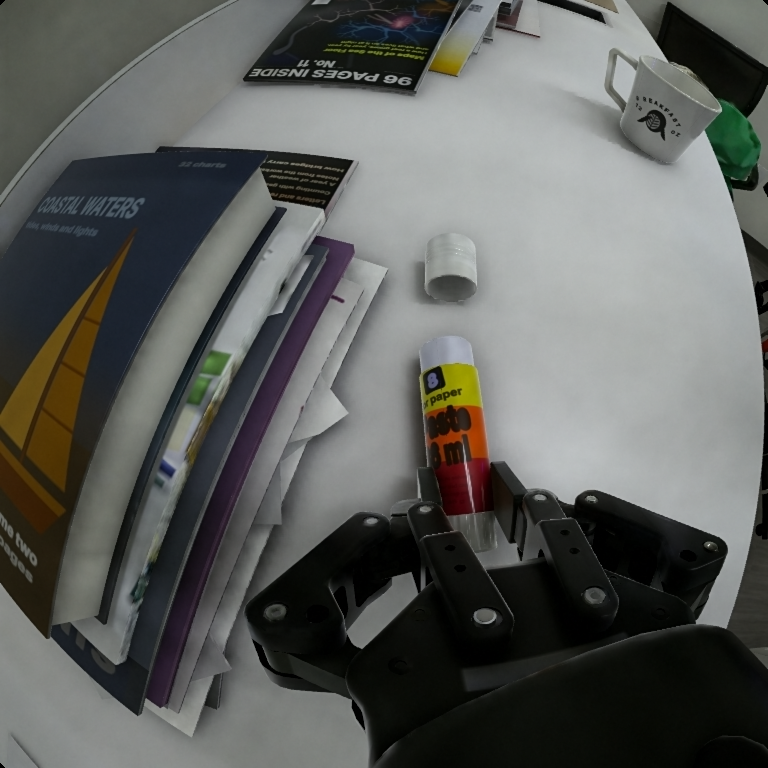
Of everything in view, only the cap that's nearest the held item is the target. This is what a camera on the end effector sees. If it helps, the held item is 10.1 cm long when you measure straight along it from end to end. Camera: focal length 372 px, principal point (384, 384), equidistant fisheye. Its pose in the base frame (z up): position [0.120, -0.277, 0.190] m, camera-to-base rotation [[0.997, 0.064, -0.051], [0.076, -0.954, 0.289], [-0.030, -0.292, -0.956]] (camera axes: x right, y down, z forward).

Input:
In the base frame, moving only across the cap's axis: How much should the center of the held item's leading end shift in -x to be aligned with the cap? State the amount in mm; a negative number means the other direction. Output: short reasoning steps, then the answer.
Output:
Move right ≈ 3.1 mm, along [0.99, 0.00, 0.12]
Move away from the camera ≈ -0.3 mm, along [0.12, 0.00, -0.99]
x: 3.1 × 0.99 + -0.3 × 0.12 = 3.0 mm
=> -3.0

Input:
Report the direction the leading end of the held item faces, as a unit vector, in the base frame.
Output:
[-0.14, 0.99, -0.04]

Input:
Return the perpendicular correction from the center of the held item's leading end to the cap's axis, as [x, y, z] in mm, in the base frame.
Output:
[3.0, 0.0, 0.7]

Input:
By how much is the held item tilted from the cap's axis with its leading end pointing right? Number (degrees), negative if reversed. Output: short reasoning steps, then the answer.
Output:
Leading end at (444, 345)
50 mm back along its center line: (456, 442)
If it were straight, that would be at (441, 442)
The difference has a component of 14.8 px right
At about 2.1 px/mm, that's 14.8 / 2.1 = 7.0 mm
Its tail end leans asin(7.0 / 50) = 8° that way, so its leading end points left
=> -8

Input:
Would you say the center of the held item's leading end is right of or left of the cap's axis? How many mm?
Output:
3.1 mm left

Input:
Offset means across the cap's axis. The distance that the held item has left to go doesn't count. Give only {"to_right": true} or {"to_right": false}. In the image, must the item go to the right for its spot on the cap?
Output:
{"to_right": true}
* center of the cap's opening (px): (450, 288)
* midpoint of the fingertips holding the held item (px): (460, 483)
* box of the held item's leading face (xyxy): [421, 334, 468, 355]
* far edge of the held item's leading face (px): (444, 355)
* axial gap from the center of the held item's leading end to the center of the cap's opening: 34.0 mm
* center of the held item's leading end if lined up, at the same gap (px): (450, 345)
